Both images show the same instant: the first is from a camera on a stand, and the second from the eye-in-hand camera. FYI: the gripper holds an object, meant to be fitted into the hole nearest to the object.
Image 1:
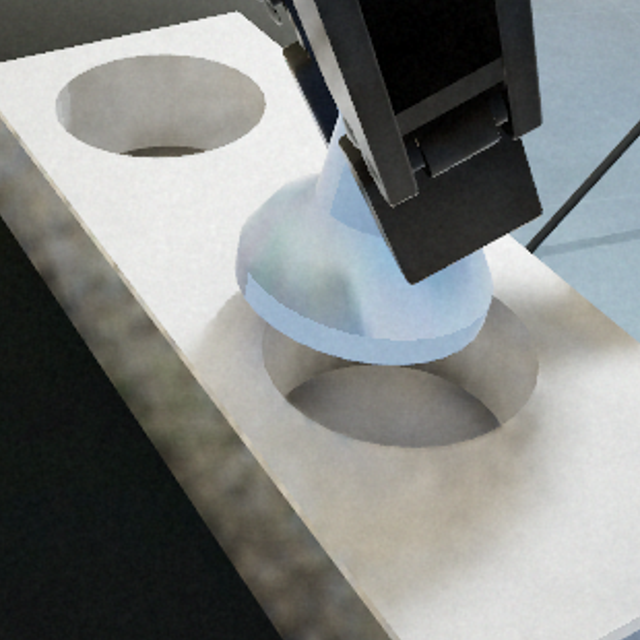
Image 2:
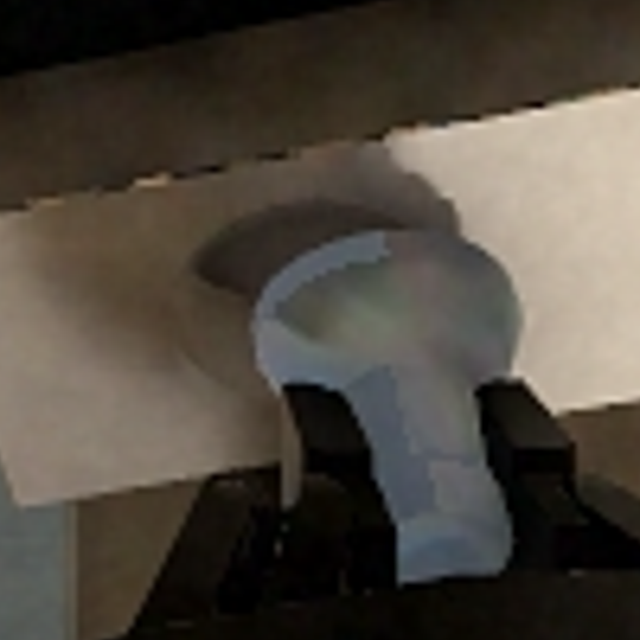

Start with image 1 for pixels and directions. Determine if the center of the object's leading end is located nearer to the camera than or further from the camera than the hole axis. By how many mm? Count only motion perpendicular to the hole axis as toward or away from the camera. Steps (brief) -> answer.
Image 1: leading end at (360, 282), hole at (399, 347)
Image 2: leading end at (383, 315), hole at (306, 305)
Let g be the gap along the axis, d the offset away from image 1's camera, and s the offset to the right in image 1
s ≈ -6.2 mm
In image 1 it looks 8.3 mm out along the axis: 0.76 g + 0.65 d + 0.02 s = 8.3
In image 2 it looks 9.9 mm across the axis (right is positive): 0.8 d - 0.6 s = 9.9
Solving: g = 4.5 mm, d = 7.7 mm
So: 7.7 mm further
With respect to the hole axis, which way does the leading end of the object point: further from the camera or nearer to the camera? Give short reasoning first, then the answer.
If it were straight, the object would be seen about 53° from end-on
It's seen about 57° from end-on
Its tail end leans 57 - 53 = 4° further from the camera, so its leading end points nearer to the camera
So: Nearer
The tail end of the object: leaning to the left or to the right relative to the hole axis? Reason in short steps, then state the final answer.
Leading end at (360, 282)
10 mm back along its center line: (376, 221)
If it were straight, that would be at (366, 222)
The difference has a component of 10.2 px to the right
At about 7.6 px/mm, that's 10.2 / 7.6 = 1.3 mm
Its tail end leans asin(1.3 / 10) = 7° that way, so its leading end points to the left
So: Right
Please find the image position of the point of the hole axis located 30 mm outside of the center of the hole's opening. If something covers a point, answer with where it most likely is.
(424, 152)
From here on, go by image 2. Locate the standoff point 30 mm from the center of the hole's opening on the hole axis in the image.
(347, 495)
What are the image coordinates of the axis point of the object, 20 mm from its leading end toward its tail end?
(416, 455)
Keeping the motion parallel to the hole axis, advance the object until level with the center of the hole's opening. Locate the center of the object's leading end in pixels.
(377, 290)
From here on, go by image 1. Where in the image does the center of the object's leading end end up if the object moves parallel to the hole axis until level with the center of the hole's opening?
(358, 307)
